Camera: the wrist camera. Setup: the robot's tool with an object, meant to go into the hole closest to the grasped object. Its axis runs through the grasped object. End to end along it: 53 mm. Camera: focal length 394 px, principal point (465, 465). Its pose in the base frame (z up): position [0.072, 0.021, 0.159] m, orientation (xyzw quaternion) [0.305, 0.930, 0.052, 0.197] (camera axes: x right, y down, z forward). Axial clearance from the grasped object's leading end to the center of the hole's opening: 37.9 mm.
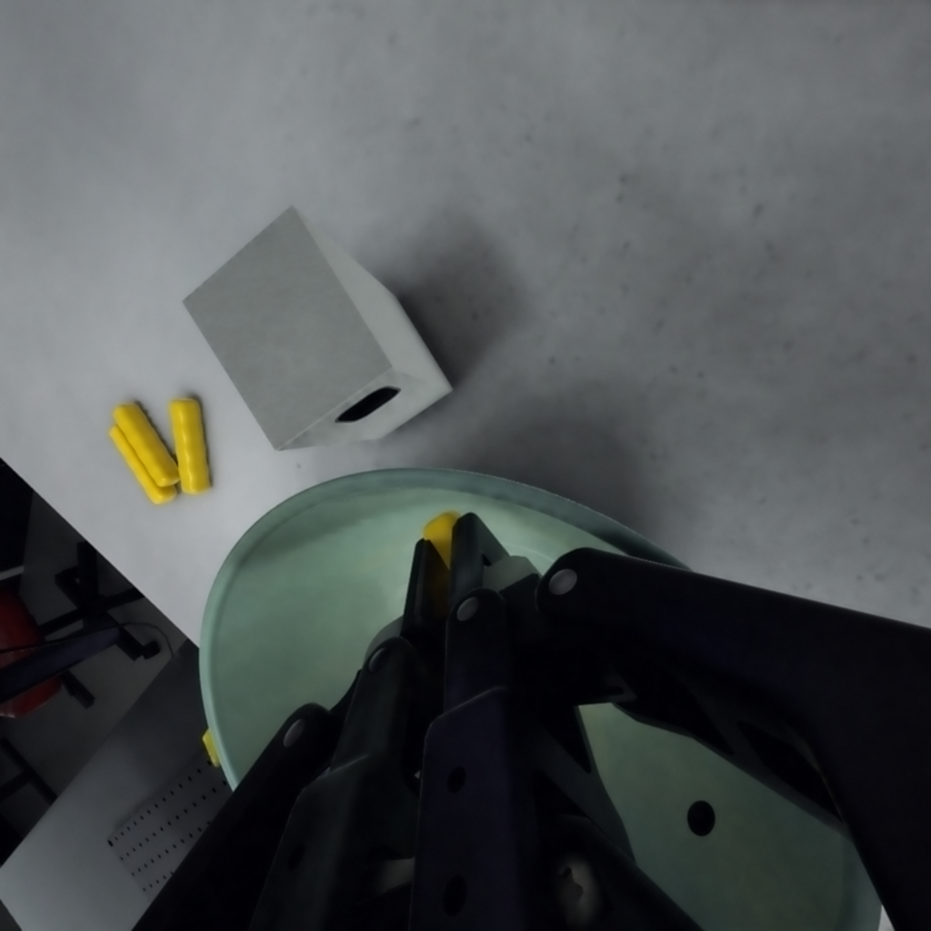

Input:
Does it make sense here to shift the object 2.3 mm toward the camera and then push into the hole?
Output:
Not yet. Swing the object's rear end 7 degrees away from the camera, pivoting on its leading end. Then make that move, and push it straight in.
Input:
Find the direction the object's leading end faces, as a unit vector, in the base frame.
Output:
[0.00, -1.00, -0.09]
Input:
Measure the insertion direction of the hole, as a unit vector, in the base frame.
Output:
[-0.08, -1.00, 0.00]
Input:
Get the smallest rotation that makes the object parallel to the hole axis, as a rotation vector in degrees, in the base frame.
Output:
[-5, 0, -5]
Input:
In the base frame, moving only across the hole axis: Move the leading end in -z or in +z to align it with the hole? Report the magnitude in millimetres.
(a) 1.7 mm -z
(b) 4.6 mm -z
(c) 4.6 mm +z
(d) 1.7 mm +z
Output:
d
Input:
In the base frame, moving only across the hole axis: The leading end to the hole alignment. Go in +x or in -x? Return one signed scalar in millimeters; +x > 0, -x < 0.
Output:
-1.6
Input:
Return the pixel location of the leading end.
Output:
(436, 517)
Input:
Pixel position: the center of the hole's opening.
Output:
(369, 405)
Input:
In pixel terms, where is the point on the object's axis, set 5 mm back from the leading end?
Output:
(446, 531)
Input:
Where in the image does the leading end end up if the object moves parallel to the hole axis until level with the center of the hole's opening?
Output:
(368, 407)
